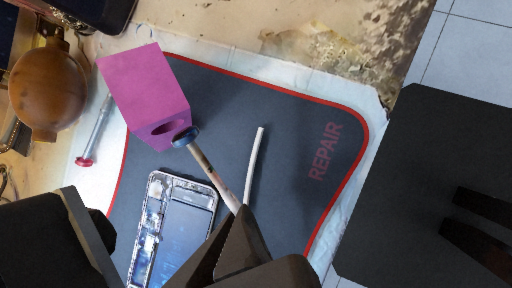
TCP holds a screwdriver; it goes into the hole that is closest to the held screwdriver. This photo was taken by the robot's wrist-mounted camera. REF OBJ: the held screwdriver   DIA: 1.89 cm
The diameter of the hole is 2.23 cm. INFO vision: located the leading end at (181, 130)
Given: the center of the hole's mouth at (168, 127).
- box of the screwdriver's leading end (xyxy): [169, 123, 193, 138]
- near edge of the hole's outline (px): (165, 123)
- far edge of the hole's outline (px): (170, 131)
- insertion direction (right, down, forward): [-0.46, -0.89, 0.03]
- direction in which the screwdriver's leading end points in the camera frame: [-0.47, -0.82, -0.33]
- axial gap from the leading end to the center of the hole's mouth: 7.4 mm
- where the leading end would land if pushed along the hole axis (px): (176, 120)
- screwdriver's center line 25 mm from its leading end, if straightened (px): (199, 166)
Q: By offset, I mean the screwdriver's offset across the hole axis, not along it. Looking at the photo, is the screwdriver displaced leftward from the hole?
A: No
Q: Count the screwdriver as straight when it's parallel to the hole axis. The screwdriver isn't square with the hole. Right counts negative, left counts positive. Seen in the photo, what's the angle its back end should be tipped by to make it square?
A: 9°
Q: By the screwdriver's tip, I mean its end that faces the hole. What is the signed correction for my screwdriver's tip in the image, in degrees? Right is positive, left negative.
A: 9°
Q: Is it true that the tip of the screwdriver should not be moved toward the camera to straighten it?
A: Yes
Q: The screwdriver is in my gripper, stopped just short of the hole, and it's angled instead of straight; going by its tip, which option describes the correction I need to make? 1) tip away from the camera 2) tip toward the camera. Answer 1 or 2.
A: 1
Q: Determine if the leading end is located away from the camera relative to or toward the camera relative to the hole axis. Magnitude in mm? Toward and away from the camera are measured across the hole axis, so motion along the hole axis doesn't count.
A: Can't tell exactly from this view: probably between 11.0 mm toward and 0.0 mm. A closer look or another angle would help.
